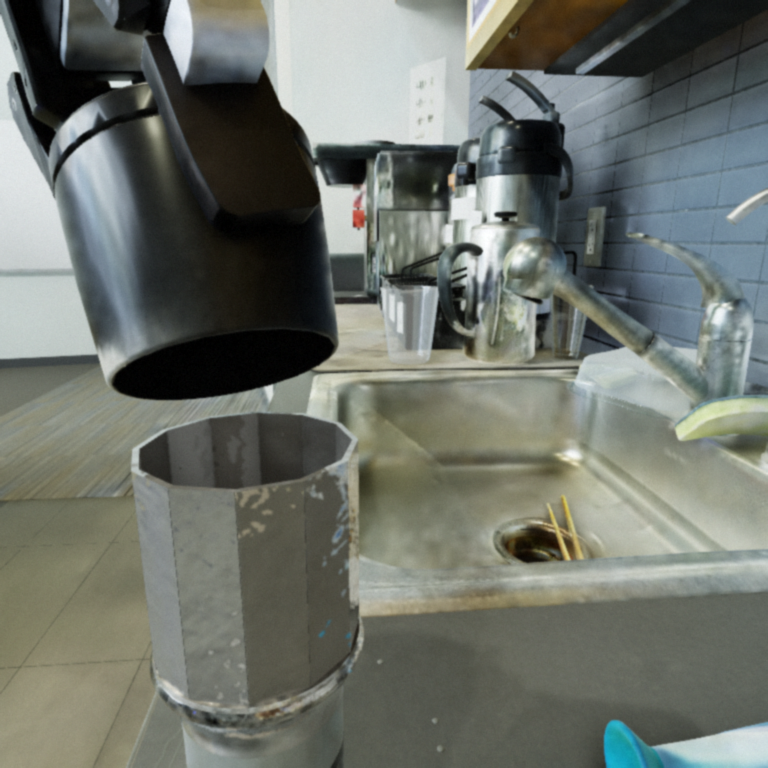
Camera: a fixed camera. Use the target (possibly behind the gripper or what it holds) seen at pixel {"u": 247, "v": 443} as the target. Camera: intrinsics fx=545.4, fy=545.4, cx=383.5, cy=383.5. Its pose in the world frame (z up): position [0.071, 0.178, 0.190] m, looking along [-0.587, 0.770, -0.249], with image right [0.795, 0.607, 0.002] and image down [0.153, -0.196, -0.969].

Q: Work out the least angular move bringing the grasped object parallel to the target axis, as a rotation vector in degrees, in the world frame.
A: [11, 26, 0]
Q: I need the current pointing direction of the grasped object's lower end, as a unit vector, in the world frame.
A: [0.44, -0.18, -0.88]
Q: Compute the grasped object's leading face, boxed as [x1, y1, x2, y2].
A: [106, 329, 339, 401]
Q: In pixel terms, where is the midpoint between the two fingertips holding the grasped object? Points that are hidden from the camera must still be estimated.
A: (234, 299)
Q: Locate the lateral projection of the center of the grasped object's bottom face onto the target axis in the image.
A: (243, 374)
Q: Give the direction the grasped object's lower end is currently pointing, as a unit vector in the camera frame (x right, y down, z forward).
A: [0.24, 0.96, -0.18]
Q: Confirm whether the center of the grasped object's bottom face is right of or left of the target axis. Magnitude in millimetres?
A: Left, 2.6 mm
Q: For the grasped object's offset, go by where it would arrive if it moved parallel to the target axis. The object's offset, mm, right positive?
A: -2.6 mm
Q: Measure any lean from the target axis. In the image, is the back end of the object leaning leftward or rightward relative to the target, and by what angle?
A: Leftward, 7°
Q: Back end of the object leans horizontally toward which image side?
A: Left
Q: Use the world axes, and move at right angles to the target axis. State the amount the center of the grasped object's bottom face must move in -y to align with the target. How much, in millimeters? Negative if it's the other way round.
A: 0.6
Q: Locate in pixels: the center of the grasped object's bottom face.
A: (230, 370)
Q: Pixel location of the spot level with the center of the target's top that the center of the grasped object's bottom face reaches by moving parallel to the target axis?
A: (235, 438)
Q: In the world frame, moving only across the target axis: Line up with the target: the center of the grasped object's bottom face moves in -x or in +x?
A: +x
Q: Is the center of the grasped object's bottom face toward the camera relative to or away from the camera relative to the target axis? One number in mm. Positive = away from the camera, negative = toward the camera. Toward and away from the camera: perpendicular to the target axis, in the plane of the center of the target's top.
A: 4.4
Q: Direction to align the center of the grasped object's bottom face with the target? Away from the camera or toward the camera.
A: Toward
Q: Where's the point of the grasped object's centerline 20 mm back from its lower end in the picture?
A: (214, 288)
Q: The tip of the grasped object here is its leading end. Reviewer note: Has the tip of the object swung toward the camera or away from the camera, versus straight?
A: The tip has swung 28° toward the camera.
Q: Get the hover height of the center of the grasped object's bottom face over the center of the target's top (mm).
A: 16.2 mm
